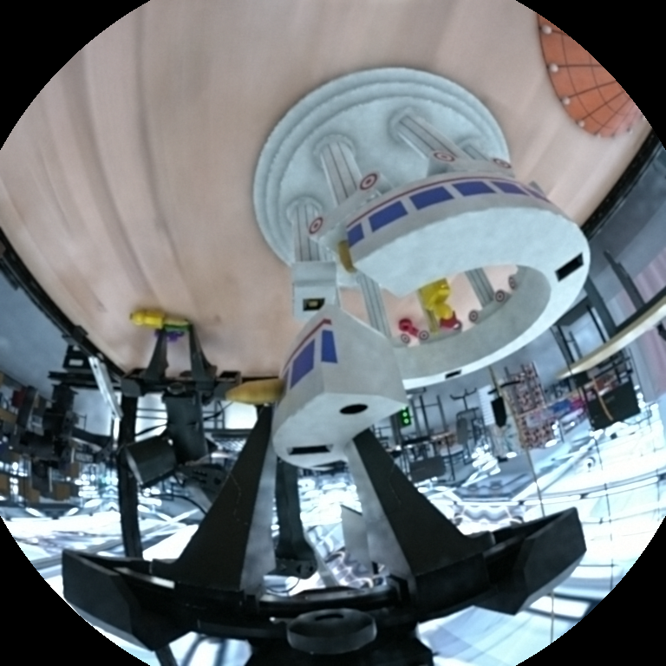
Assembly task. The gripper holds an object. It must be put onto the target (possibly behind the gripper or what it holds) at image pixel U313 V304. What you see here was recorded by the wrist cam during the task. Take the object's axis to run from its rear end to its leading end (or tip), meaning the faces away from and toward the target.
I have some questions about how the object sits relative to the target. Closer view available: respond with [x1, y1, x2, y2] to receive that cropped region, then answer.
[120, 280, 430, 590]
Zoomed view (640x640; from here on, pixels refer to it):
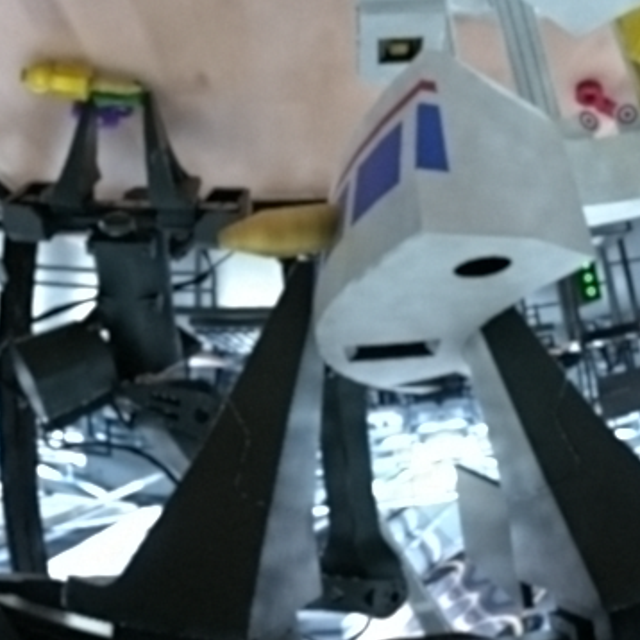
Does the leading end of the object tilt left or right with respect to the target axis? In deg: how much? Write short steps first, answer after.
Leading end at [419, 227]
20 mm back along its center line: [429, 313]
If it were straight, that would be at [430, 316]
The difference has a component of 0.4 px left
At about 4.84 px/mm, that's 0.4 / 4.84 = 0.1 mm
Its rear end leans asin(0.1 / 20) = 0° that way
So: 0°
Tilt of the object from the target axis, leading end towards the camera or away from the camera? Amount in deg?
9° away
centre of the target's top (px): [400, 51]
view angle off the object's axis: 64°
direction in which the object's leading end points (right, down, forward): [-0.12, -0.78, 0.62]
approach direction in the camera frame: [-0.13, -0.87, 0.48]
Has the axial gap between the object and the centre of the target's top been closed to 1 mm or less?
no
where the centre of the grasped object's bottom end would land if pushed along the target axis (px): [399, 47]
